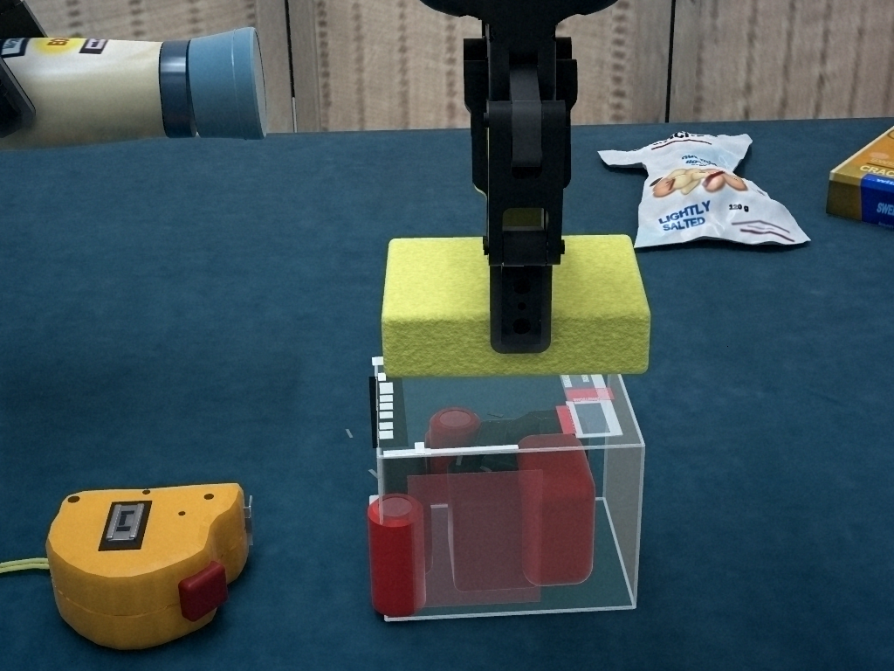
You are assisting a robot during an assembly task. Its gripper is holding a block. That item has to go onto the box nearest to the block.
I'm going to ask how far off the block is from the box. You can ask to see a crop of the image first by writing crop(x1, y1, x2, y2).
crop(200, 161, 710, 671)
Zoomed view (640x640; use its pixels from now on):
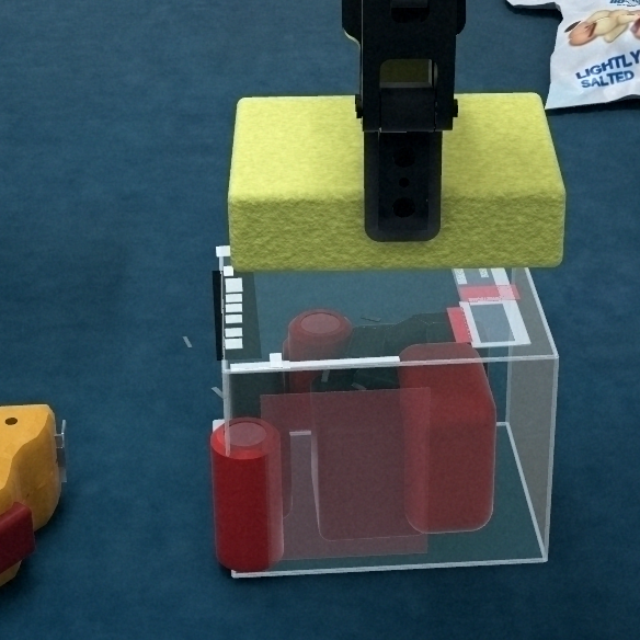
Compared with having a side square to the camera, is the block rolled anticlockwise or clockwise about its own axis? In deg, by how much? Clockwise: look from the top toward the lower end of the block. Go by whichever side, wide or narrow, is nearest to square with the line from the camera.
2.1 degrees anticlockwise
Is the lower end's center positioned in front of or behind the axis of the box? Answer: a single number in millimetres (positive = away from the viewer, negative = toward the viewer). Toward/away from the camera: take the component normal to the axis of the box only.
-0.9
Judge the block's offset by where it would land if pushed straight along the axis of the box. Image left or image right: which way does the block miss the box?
Image right
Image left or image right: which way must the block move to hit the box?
Image left
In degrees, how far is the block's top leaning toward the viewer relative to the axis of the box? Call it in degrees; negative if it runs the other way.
+1.0
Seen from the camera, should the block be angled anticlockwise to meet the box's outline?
Yes
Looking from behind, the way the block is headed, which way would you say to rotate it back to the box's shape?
Counterclockwise.
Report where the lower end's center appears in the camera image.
x=392, y=216
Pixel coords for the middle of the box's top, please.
x=375, y=296
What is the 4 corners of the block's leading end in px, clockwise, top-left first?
x=241, y=169, x=536, y=164, x=561, y=270, x=232, y=275
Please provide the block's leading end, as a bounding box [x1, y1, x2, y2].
[232, 164, 561, 275]
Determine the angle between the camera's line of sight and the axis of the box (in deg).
60.1
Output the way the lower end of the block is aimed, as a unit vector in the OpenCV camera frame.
[0.02, 0.88, 0.48]
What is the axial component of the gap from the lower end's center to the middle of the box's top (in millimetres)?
29.3
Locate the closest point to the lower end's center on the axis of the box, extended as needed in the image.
x=375, y=215
